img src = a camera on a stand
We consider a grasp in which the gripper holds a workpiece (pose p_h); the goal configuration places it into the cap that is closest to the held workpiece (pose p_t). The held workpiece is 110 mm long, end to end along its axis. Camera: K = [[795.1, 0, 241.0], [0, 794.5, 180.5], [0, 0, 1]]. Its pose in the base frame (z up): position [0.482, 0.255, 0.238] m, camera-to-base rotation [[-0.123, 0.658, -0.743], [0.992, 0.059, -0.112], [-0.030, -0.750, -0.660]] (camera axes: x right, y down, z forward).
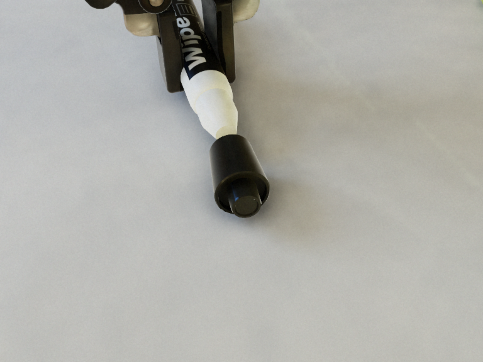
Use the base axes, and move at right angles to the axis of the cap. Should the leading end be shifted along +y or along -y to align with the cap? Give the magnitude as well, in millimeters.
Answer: -y, 0.4 mm
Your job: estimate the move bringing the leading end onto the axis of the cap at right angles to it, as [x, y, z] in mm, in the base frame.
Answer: [0.1, -0.4, 0.0]
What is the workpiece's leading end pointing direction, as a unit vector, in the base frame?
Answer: [0.92, 0.39, -0.05]
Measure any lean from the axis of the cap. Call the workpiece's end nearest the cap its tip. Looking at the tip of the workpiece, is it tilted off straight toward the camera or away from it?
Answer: Away
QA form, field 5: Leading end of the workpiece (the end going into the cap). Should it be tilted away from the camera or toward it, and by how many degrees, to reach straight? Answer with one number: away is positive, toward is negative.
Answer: -5°
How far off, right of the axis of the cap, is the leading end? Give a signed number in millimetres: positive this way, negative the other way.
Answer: 0.4
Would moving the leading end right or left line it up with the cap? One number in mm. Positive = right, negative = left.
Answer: -0.4
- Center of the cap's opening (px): (230, 151)
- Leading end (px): (226, 134)
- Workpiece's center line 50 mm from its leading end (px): (194, 57)
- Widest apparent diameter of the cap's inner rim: 41 px
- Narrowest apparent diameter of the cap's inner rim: 32 px
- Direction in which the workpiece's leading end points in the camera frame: [0.27, 0.67, -0.69]
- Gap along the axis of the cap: 10.4 mm
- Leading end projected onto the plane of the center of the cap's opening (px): (231, 151)
